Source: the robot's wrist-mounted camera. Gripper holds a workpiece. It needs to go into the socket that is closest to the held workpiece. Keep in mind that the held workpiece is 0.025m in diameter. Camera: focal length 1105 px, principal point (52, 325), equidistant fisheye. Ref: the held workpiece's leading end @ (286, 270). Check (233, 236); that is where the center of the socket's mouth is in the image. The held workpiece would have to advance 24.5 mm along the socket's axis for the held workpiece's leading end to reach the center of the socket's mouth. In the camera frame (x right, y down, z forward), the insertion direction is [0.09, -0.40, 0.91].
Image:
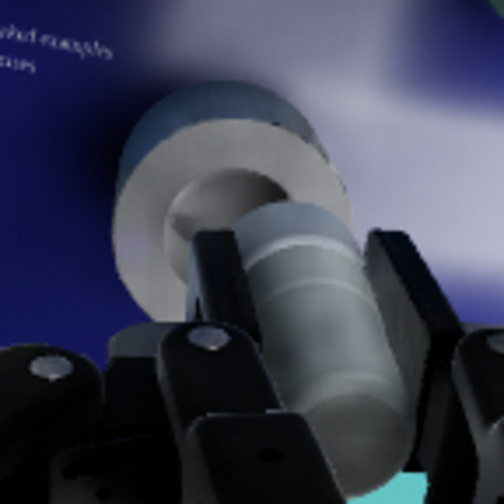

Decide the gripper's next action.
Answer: Tilt the workpiece's rear end 4.6° to the near side, pivoting on its leading end. Shift the workpiece 7.6 mm left and 0.7 mm to the far side. Then guide it straight in.
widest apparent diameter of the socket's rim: 140 px
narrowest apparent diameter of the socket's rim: 132 px
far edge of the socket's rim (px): (248, 299)
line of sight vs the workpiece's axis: 26.5°
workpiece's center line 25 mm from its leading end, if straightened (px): (304, 333)
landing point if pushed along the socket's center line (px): (272, 223)
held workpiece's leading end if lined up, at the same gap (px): (242, 285)
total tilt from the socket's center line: 4.9°
